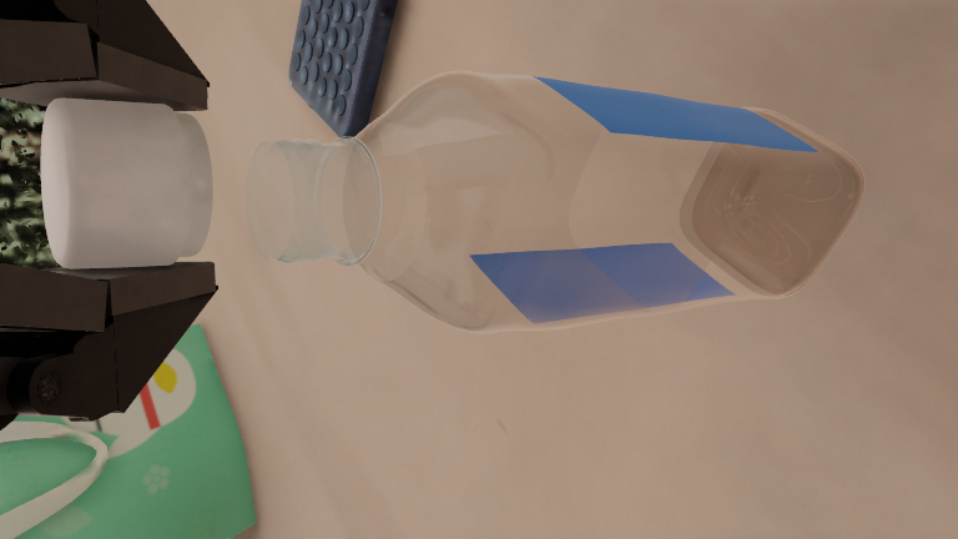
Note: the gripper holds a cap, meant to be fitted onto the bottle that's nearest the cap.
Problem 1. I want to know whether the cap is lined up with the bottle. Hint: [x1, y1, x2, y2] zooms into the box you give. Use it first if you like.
[20, 0, 480, 460]
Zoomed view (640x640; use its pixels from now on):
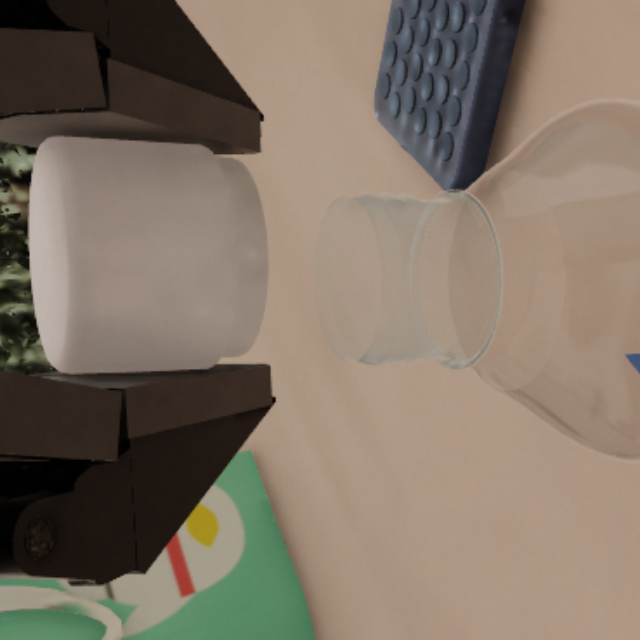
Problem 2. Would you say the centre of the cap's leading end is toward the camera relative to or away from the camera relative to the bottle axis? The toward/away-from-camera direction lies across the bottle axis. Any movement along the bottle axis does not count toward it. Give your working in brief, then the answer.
Leading end at (235, 258), bottle at (358, 280)
Gap along the axis ≈ 16.2 mm
Pushed straight on, it lands at (340, 259)
Its miss has a component of 17.8 px away from the camera
Scale that way ≈ 2.67 px/mm
Offset = 17.8 / 2.67 = 6.7 mm
=> away
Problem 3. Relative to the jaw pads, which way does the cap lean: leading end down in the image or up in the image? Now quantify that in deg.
0°
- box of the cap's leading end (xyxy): [206, 157, 269, 356]
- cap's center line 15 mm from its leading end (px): (124, 256)
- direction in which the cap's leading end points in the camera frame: [0.78, -0.06, 0.62]
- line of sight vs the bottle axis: 66°
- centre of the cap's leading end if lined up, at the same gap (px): (251, 280)
